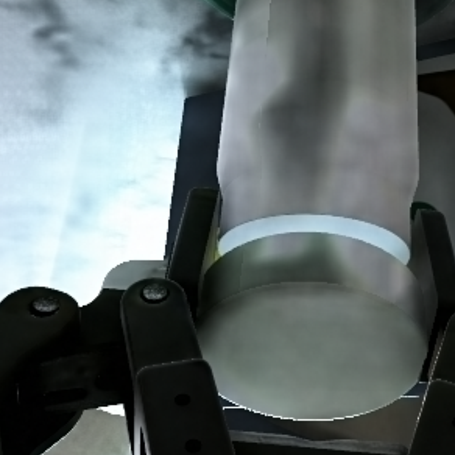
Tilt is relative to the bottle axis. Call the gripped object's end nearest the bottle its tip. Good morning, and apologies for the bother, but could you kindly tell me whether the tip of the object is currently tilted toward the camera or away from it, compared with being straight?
Away
